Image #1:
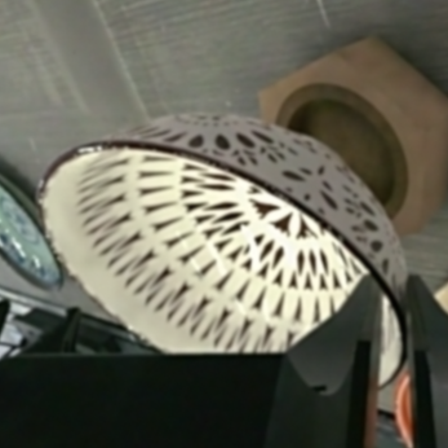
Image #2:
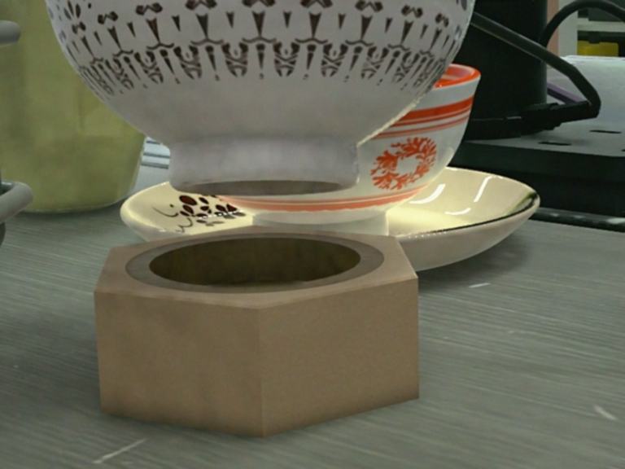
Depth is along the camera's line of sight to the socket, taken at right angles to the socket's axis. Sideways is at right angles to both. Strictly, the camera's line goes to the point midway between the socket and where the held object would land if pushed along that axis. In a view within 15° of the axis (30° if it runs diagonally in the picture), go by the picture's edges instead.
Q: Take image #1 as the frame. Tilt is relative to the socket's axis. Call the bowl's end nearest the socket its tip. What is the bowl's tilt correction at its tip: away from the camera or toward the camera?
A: The tip needs 3° toward the camera.
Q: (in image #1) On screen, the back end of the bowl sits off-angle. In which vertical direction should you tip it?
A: Up
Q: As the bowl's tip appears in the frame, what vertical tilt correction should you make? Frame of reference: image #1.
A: Tip tilted down
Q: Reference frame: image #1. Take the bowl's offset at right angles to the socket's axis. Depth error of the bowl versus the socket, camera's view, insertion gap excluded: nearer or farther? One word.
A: farther
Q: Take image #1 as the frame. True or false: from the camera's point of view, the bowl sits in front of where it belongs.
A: False
